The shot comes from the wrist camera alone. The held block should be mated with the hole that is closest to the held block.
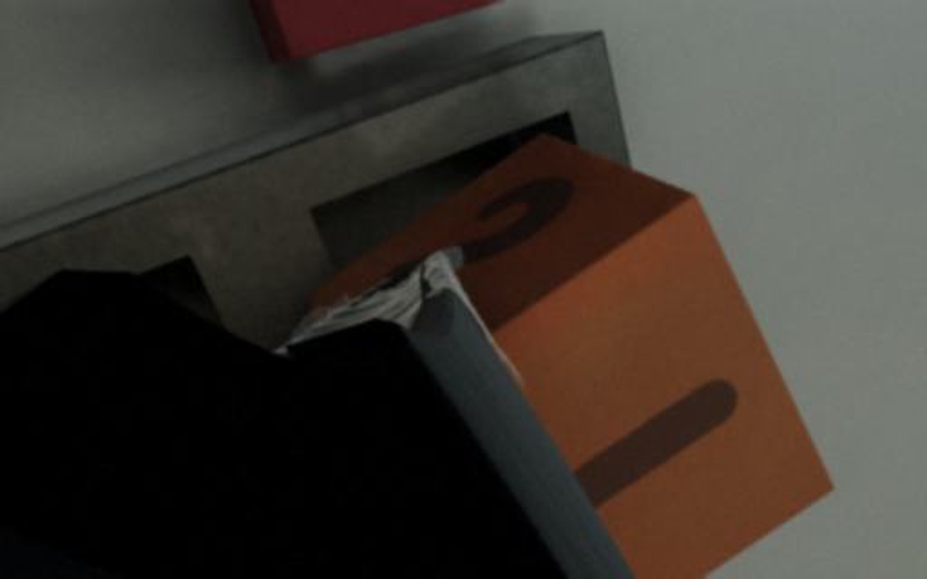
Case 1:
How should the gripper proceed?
Swing the held block's rear end 5 degrees right and 3 degrees up in the image, pivoting on its leading end. Twist it 15 degrees clockwise, as seen from its rear end. Move the held block 4.6 mm up in the image. Then slide it straight in.
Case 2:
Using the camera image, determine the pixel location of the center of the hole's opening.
(484, 284)
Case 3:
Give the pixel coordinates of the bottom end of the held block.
(498, 317)
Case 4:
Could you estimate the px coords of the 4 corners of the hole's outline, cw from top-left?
(308, 208), (569, 109), (625, 345), (406, 445)
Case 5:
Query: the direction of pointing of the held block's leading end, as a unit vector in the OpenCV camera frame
[-0.22, -0.35, 0.91]
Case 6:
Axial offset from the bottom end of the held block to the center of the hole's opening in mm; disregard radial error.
6.3 mm
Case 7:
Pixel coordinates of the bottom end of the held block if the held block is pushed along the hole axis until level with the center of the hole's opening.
(487, 306)
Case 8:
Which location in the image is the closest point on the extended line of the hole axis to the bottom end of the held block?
(495, 294)
